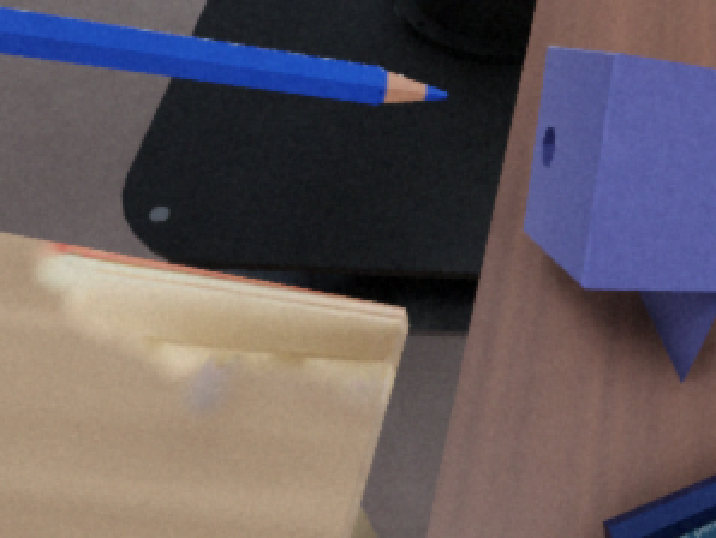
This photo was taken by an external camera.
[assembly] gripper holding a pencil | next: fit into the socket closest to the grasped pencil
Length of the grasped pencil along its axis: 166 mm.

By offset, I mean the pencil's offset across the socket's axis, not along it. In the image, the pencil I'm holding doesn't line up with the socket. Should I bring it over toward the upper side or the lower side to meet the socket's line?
lower

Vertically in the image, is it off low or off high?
High

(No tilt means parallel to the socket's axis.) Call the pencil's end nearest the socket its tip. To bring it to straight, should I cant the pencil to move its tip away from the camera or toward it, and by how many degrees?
Tip toward the camera, 3°

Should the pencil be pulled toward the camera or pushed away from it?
pulled

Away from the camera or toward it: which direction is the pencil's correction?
Toward the camera.
